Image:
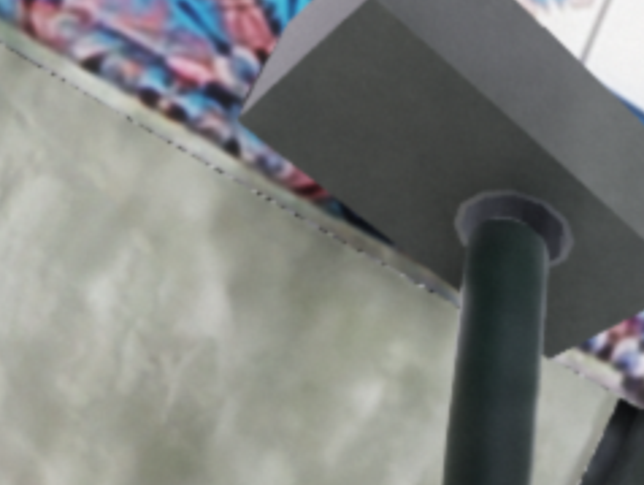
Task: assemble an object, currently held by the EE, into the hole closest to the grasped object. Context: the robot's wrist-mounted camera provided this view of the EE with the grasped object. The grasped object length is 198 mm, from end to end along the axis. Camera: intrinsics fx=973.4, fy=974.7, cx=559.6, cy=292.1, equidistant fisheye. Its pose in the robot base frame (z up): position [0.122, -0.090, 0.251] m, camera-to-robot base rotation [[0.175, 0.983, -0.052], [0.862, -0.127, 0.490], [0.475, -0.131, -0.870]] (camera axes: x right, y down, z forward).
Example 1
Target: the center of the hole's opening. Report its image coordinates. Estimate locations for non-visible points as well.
(513, 232)
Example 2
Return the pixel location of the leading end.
(509, 236)
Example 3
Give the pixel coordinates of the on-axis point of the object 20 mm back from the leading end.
(501, 319)
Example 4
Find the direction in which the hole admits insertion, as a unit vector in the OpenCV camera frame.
[0.08, -0.74, 0.67]
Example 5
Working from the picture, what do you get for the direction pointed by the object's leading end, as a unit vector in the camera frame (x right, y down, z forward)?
[0.02, -0.65, 0.76]
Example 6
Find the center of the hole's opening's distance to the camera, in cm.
15.8 cm
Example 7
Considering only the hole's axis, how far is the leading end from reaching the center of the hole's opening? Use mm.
1.4 mm
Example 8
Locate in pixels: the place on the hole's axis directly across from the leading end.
(512, 238)
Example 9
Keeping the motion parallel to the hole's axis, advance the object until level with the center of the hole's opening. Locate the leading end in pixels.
(510, 229)
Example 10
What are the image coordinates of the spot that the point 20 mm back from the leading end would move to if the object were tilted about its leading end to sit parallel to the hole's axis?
(494, 331)
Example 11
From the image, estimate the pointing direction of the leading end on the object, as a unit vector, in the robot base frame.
[-0.67, 0.47, -0.57]
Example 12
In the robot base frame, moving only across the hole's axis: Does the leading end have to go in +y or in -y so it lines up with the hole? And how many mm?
0.6 mm +y
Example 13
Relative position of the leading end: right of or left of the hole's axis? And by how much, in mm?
0.6 mm left
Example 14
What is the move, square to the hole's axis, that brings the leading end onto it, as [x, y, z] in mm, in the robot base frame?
[0.5, 0.6, -0.1]
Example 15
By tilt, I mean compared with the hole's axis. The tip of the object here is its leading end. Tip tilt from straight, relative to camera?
8° away from the camera.
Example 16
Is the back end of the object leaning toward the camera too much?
Yes
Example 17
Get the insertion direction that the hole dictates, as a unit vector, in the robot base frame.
[-0.74, 0.49, -0.45]
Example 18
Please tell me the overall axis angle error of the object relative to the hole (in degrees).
8
